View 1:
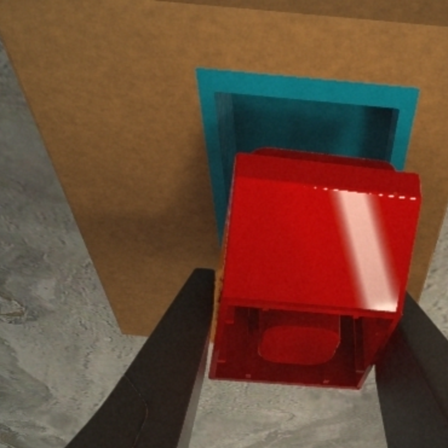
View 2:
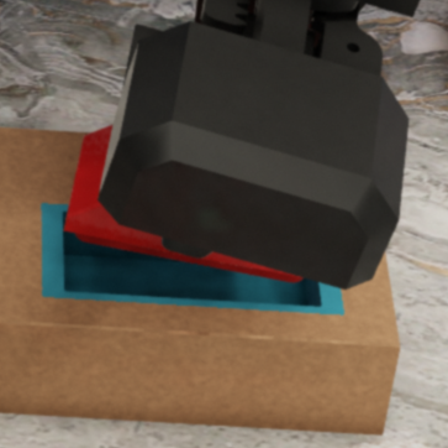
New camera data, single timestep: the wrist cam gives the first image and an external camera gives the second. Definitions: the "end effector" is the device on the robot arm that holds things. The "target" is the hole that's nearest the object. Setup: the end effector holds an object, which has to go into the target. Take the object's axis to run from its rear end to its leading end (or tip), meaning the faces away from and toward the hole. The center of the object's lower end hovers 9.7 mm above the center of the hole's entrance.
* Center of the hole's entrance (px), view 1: (303, 206)
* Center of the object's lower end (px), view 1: (299, 245)
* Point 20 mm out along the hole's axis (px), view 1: (292, 287)
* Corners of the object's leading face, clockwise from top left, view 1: (250, 143), (400, 160), (334, 319), (222, 309)
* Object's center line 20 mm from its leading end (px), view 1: (298, 331)
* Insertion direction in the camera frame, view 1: [0.09, -0.84, 0.54]
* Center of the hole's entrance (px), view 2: (190, 258)
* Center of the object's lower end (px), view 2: (193, 228)
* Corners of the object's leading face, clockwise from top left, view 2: (87, 171), (311, 215), (302, 286), (72, 241)
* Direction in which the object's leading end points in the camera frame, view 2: [-0.12, 0.72, 0.68]
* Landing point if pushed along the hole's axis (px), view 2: (189, 258)
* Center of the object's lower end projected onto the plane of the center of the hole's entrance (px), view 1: (303, 207)
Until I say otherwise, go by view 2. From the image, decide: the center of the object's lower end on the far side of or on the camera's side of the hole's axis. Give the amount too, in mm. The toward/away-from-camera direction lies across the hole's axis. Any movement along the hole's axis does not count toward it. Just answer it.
0 mm
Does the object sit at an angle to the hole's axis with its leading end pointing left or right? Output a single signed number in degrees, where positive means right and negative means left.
-3
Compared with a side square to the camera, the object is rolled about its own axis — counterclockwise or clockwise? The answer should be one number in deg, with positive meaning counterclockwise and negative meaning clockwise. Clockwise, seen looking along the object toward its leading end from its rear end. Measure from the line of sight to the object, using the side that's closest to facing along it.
2
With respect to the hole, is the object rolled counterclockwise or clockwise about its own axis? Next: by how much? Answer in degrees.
Clockwise, 9°
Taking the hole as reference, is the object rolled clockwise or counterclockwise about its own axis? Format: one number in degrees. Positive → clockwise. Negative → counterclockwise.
9
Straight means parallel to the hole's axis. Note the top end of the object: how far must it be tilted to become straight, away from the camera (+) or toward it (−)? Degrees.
6°
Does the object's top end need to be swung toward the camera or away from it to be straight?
The top end needs to be swung away from the camera.
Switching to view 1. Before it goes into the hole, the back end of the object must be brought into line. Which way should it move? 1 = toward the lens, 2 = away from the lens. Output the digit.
2
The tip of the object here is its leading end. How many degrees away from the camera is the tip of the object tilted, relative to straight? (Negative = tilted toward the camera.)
3°
